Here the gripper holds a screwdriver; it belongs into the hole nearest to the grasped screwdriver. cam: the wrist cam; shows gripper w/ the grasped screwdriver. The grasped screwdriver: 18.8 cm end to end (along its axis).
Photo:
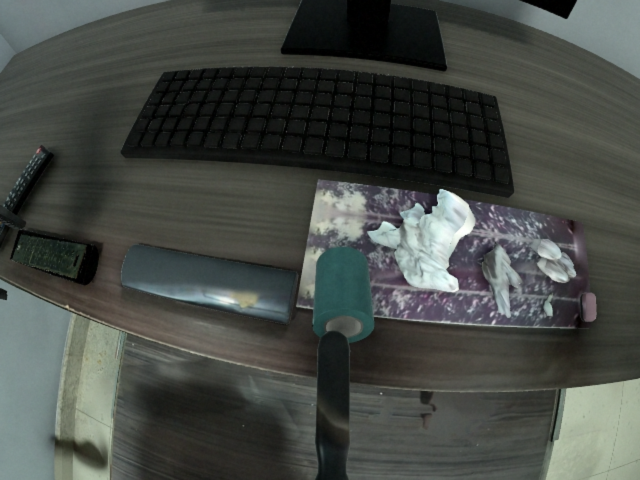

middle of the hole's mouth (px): (343, 327)
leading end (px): (333, 331)
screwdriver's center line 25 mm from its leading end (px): (333, 373)
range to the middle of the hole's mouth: 18.8 cm
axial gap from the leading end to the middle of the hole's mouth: 3 mm
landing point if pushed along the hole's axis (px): (333, 327)
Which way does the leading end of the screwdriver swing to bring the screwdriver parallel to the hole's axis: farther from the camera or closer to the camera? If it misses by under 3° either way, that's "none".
farther
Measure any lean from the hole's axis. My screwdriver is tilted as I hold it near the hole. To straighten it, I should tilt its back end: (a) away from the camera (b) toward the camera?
b
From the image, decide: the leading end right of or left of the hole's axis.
left
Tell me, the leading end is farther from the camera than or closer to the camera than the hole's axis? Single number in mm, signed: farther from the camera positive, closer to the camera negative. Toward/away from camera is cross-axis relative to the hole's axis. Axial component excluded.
-1
